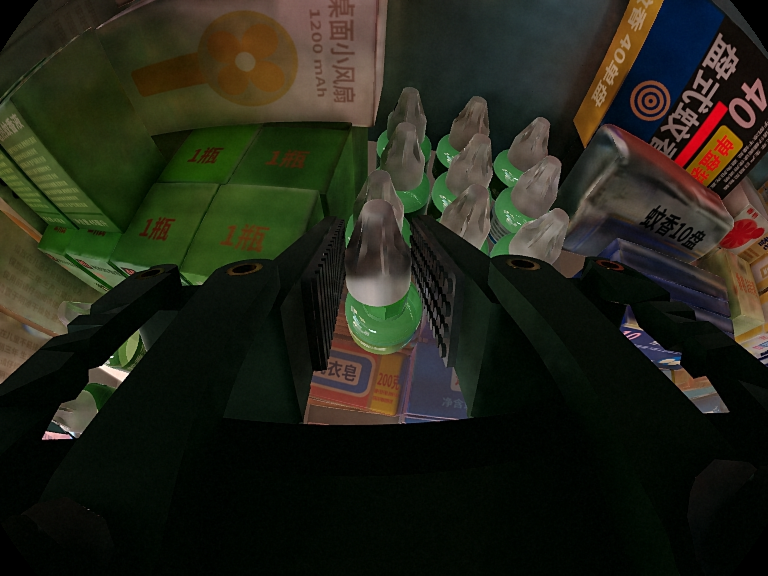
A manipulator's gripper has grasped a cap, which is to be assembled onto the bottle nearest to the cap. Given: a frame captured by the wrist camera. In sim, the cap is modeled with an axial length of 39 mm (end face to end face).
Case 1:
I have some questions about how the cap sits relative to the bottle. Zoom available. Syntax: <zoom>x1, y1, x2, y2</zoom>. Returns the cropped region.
<zoom>270, 150, 460, 340</zoom>
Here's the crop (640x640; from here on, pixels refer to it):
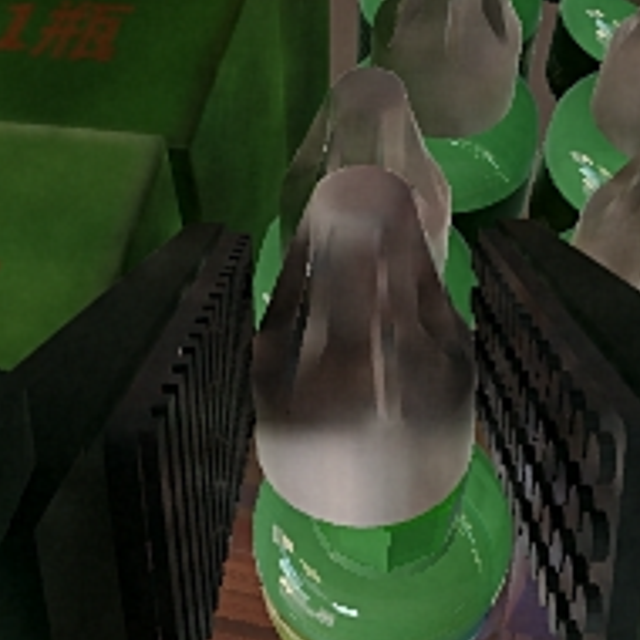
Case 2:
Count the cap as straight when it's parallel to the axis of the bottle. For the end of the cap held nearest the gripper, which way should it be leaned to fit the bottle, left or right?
right
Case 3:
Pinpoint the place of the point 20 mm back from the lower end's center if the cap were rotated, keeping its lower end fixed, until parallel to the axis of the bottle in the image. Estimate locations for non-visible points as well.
[368, 358]
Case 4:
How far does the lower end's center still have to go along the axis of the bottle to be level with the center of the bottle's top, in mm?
5 mm
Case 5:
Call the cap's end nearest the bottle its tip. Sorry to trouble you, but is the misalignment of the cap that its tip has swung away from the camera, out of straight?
No
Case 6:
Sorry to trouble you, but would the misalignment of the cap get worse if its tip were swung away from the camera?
No
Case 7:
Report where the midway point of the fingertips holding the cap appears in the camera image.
[362, 322]
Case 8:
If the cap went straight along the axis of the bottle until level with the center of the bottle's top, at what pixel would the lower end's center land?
[363, 455]
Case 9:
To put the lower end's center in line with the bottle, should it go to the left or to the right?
right
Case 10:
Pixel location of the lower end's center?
[364, 438]
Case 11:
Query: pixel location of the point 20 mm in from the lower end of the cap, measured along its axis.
[364, 326]
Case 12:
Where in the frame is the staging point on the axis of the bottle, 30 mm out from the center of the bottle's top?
[403, 335]
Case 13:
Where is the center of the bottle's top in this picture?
[391, 454]
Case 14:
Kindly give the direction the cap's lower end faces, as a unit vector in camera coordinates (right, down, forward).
[-0.01, 0.60, 0.80]
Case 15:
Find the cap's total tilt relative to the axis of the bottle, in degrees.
13°
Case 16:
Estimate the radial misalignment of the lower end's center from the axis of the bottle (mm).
4 mm
